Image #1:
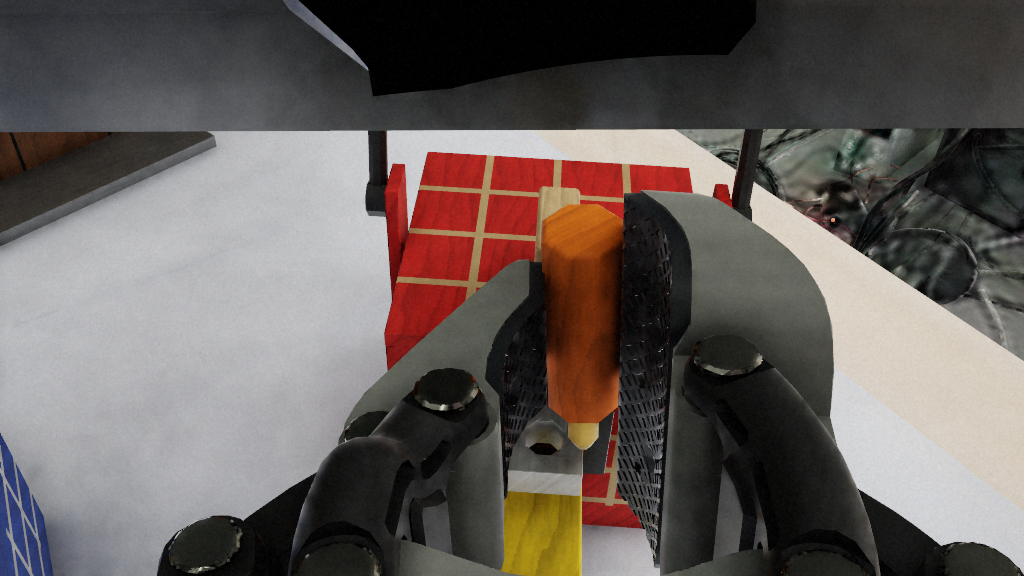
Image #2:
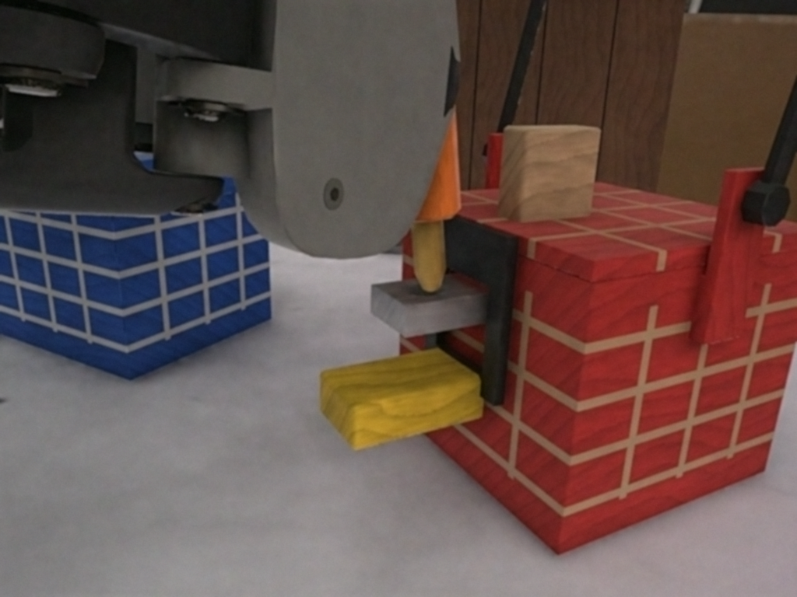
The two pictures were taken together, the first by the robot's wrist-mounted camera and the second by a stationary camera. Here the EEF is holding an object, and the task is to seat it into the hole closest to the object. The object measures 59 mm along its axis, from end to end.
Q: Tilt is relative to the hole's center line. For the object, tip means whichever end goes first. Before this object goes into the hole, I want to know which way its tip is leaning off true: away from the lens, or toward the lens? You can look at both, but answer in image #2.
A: Toward the lens
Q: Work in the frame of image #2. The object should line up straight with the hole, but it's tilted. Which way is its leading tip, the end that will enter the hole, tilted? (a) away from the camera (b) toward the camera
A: b
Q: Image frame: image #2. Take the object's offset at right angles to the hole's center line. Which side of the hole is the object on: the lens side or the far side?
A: the lens side
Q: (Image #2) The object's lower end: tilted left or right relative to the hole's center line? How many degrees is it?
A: 7 deg right
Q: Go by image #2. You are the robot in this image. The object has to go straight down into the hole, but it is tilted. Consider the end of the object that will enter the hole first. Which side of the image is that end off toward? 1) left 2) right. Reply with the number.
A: 2
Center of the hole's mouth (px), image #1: (544, 438)
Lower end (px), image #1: (583, 443)
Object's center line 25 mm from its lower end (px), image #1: (583, 365)
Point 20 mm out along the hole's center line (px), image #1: (550, 371)
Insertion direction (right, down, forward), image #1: [-0.03, 0.75, 0.66]
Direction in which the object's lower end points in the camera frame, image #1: [0.06, 0.70, 0.71]
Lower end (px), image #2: (431, 289)
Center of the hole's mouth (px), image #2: (423, 289)
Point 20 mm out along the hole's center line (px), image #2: (427, 197)
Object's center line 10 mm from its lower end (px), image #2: (428, 241)
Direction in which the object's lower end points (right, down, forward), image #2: [0.08, 0.95, 0.29]
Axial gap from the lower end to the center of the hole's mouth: 2.7 mm
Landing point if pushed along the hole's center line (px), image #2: (430, 301)
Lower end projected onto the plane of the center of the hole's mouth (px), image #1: (582, 452)
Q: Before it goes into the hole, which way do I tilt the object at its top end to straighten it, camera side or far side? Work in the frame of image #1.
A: Far side
